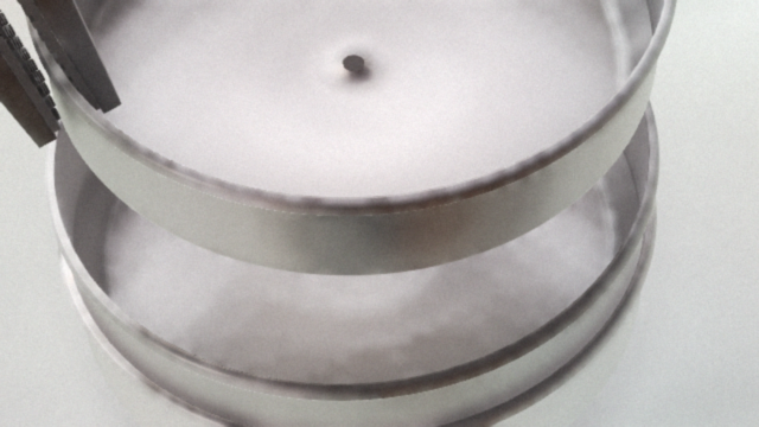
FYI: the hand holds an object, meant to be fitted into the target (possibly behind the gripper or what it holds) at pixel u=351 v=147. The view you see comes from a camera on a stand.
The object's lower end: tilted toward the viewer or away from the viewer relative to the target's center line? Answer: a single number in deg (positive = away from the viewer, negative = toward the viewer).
2
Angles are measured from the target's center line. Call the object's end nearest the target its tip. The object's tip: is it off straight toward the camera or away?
Away, by 2°.
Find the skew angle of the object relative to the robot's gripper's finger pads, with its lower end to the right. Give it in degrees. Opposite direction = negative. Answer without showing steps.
-17
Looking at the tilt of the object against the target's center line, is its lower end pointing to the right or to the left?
Left
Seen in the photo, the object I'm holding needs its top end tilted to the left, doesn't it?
Yes
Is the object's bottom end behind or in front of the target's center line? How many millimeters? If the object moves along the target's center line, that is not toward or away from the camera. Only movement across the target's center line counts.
6.8 mm behind
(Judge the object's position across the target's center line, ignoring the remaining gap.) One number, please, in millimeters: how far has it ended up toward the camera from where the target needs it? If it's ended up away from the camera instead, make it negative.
-6.8 mm
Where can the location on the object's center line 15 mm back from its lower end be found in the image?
(352, 26)
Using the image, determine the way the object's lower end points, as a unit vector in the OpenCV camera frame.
[0.01, 0.64, 0.77]
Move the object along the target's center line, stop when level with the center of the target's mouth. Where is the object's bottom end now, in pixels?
(357, 127)
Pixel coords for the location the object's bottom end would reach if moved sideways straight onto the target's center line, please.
(346, 88)
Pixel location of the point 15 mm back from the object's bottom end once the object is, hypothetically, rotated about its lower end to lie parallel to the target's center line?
(350, 25)
